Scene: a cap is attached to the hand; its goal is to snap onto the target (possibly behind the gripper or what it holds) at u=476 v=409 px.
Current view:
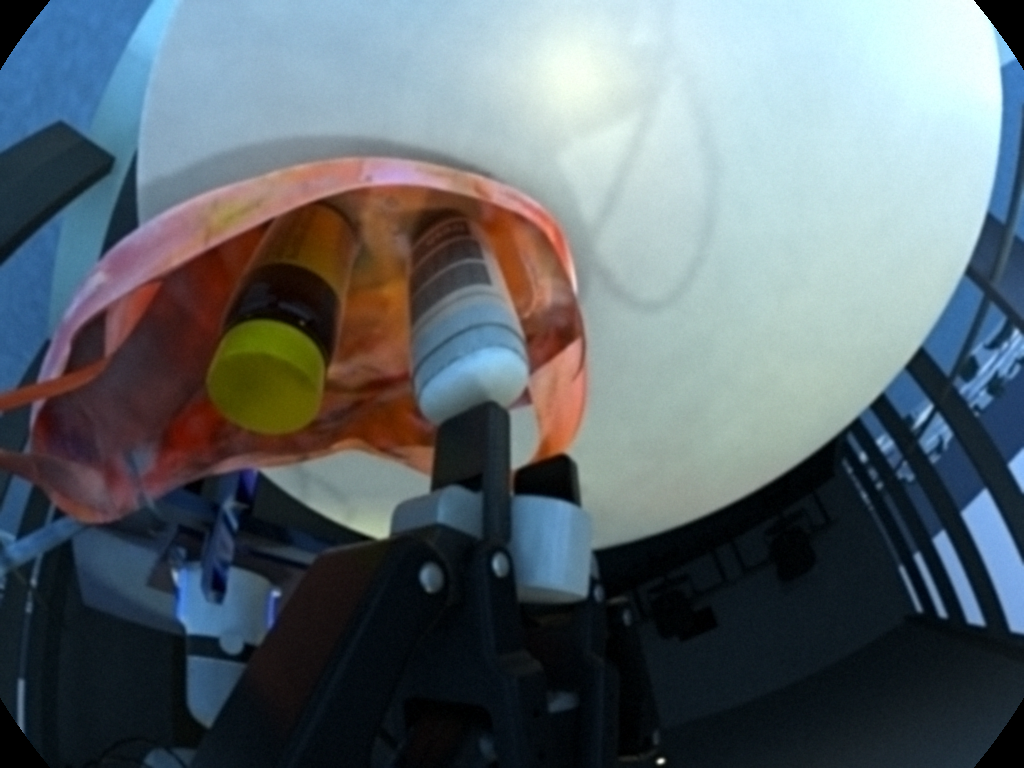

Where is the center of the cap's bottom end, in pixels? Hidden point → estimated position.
(512,518)
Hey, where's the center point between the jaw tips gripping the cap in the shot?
(510,441)
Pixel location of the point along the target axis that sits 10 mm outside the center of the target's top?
(481,435)
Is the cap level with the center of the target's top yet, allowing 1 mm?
no
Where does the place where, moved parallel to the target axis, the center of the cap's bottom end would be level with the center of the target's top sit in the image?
(488,411)
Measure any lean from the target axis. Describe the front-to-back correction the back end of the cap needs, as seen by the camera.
Leaning toward the camera
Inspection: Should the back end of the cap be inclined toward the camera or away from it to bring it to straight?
The back end should be inclined 6° toward the camera.
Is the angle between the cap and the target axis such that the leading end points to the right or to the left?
right
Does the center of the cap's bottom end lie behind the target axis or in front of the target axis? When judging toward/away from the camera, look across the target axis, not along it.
behind
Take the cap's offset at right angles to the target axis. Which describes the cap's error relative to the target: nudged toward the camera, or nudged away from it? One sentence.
It's nudged away from the camera.
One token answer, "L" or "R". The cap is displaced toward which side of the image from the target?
R
